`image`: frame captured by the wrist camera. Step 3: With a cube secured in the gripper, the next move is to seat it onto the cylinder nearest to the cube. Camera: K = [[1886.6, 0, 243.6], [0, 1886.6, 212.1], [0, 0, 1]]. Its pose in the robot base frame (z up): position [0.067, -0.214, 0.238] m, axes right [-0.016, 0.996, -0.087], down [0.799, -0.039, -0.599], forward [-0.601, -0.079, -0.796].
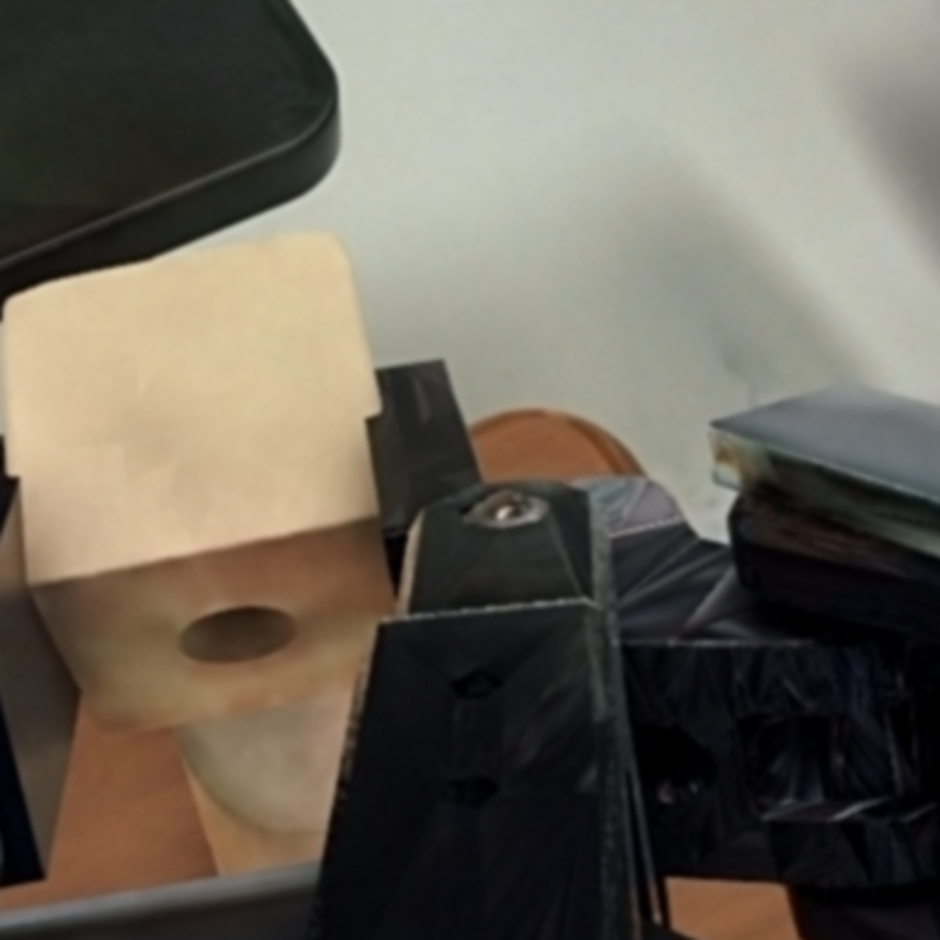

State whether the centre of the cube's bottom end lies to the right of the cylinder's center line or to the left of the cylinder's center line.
Left
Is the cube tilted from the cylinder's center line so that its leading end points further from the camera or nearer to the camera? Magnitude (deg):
Nearer, 1.0°
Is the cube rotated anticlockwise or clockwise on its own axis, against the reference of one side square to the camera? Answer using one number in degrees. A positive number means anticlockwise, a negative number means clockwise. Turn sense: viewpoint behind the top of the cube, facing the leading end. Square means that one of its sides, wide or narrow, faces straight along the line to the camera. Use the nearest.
-9.9
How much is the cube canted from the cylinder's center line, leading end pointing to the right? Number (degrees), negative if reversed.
4.0
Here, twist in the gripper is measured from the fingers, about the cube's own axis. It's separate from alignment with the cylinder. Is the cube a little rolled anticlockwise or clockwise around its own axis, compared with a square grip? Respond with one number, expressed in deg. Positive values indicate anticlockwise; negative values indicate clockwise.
0.9
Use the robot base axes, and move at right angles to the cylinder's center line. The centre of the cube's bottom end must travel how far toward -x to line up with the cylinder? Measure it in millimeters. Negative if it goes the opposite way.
-2
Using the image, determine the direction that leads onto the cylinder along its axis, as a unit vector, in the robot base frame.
[0.00, 0.00, -1.00]
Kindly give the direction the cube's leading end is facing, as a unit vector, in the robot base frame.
[0.01, 0.07, -1.00]
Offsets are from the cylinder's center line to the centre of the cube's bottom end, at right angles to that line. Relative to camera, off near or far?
Far
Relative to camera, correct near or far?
Near
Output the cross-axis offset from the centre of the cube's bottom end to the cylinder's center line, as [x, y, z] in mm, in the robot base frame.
[2.3, 4.9, 0.0]
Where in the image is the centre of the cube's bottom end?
[245, 566]
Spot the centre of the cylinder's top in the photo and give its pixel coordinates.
[314, 691]
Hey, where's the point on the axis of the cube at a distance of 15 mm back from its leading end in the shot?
[218, 486]
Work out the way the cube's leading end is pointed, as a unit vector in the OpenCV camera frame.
[0.16, 0.60, 0.78]
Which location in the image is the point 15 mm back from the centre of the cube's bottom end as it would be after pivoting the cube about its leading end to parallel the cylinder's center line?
[230, 486]
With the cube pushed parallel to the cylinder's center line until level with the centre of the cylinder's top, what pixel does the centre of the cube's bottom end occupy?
[265, 670]
